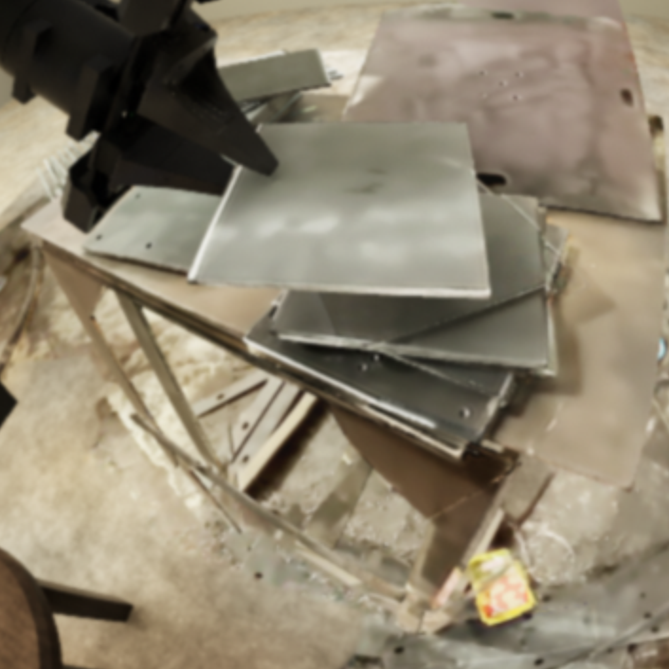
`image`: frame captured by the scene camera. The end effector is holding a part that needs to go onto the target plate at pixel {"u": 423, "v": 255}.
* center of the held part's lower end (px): x=348, y=193
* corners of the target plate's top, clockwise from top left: x=337, y=186, x=538, y=195, x=550, y=365, x=267, y=333
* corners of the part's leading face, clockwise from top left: x=255, y=129, x=465, y=128, x=489, y=299, x=188, y=285
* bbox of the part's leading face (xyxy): [188, 128, 489, 299]
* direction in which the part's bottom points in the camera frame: [0.16, 0.67, 0.73]
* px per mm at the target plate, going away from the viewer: 1.3
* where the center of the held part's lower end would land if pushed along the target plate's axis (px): x=357, y=251

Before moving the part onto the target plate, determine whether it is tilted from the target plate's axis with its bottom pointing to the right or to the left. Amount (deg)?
left, 3°

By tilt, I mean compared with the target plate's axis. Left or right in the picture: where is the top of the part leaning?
Right

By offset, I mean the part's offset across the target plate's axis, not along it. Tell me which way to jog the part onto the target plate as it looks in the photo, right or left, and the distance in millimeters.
Right, 34.6 millimeters

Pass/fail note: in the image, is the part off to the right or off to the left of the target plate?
Off to the left

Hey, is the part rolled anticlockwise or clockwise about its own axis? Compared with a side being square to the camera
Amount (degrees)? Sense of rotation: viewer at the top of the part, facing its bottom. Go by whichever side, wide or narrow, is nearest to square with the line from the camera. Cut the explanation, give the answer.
clockwise, 9°

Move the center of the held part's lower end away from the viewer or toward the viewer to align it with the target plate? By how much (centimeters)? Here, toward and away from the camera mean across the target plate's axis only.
toward, 0.72 cm

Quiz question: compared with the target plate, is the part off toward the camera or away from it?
Away from it

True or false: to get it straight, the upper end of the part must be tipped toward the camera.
False

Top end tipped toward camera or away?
toward

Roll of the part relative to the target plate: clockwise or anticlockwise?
anticlockwise

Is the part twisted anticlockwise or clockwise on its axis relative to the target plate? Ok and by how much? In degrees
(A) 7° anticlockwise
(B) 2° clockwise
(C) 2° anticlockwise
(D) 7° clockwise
A
